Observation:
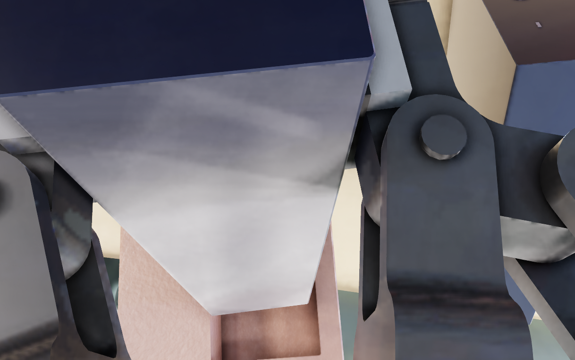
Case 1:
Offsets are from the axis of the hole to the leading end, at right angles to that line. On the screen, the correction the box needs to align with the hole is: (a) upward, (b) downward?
(b) downward
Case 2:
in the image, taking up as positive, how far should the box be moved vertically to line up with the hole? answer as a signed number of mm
-13.4 mm
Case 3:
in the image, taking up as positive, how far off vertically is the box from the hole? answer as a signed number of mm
+13.4 mm
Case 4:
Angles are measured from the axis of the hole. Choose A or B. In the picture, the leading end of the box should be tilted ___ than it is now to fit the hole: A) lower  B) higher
B
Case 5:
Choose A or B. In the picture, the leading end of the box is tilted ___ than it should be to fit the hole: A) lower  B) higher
A
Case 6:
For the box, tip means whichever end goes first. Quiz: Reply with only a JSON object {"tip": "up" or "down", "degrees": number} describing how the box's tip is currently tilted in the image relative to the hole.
{"tip": "down", "degrees": 3.1}
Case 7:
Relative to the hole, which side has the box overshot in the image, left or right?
Left
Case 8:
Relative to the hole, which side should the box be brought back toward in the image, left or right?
Right
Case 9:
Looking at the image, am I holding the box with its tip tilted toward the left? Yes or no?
Yes
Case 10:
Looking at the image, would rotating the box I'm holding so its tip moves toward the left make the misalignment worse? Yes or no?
Yes
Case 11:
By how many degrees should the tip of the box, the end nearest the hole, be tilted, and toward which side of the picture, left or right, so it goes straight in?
5.4° to the right
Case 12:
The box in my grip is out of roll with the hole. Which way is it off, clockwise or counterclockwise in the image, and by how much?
Counterclockwise, by 3.4°.
